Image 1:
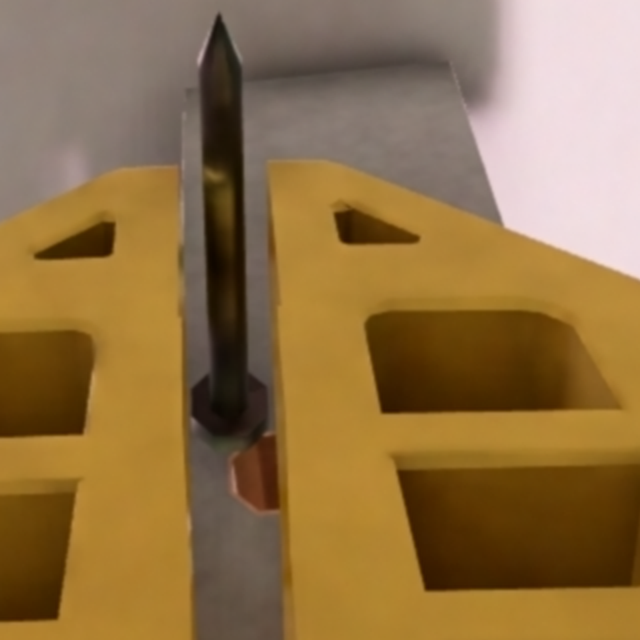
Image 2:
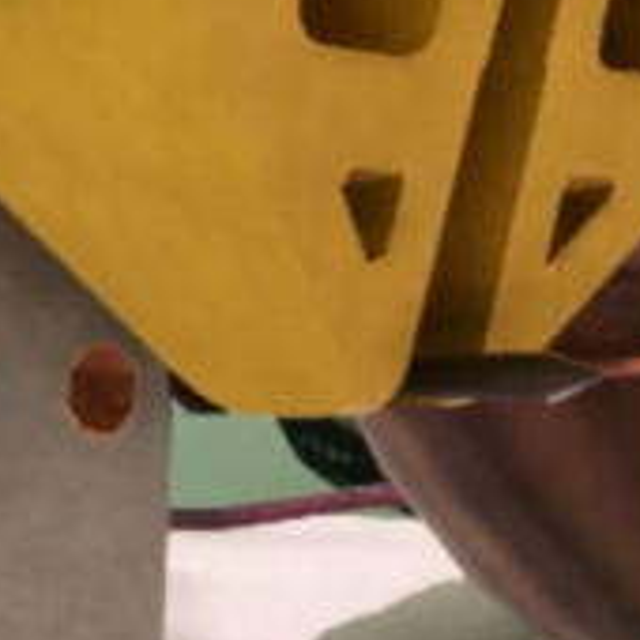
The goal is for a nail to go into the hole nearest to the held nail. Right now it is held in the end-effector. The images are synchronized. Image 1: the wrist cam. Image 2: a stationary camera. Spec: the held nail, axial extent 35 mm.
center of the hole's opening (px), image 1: [275, 471]
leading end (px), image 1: [229, 416]
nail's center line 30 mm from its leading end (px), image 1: [220, 75]
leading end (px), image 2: [199, 375]
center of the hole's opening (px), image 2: [102, 390]
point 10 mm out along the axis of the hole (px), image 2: [198, 403]
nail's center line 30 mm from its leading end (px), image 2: [533, 376]
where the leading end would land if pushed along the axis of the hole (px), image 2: [130, 367]
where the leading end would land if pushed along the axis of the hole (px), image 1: [241, 494]

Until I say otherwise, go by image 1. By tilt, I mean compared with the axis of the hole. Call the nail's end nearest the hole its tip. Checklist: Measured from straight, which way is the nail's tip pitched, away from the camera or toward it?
The tip is pitched 5° away from the camera.

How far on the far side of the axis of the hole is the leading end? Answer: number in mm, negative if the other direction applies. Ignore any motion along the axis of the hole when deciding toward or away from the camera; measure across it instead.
-1.5

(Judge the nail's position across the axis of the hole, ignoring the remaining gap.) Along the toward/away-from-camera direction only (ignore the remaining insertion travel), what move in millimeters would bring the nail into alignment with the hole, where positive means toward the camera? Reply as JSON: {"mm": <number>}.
{"mm": -1.5}

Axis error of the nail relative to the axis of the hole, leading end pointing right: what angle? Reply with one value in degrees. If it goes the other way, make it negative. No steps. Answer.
-5

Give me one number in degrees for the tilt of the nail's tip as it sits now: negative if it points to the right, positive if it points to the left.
+5°

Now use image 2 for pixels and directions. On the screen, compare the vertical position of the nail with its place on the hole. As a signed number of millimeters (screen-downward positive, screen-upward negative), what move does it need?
+1.9 mm

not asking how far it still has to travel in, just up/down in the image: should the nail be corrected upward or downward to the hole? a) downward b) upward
a

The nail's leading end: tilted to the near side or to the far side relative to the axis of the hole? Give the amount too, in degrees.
far side, 6°

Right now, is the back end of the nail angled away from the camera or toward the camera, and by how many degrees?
Toward the camera, 6 degrees
